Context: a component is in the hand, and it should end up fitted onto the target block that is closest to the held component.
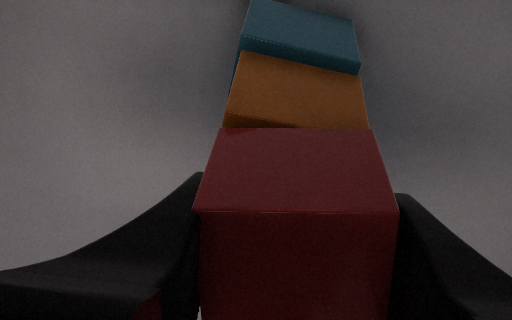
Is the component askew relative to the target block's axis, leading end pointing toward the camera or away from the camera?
Away
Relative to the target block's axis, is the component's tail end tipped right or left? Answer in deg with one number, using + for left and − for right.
0
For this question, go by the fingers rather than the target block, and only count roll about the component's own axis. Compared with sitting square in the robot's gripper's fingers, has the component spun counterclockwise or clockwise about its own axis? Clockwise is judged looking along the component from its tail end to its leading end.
Counterclockwise
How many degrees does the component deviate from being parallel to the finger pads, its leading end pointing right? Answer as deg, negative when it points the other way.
0
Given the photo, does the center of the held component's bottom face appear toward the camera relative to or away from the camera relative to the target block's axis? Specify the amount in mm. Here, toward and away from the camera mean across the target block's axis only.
Toward, 1 mm
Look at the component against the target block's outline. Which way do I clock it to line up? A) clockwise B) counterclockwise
A
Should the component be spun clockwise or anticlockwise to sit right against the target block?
clockwise
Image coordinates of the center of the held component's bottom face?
(293, 193)
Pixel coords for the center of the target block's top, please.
(281, 184)
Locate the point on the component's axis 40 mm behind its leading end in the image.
(292, 291)
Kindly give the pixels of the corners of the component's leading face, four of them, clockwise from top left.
(218, 126), (373, 127), (362, 255), (225, 251)
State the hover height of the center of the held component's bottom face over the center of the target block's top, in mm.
5 mm
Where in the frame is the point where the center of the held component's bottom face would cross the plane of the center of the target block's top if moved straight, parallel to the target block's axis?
(294, 183)
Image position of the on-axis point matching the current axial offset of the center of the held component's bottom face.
(281, 194)
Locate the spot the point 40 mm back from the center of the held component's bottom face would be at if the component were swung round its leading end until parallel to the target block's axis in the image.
(289, 309)
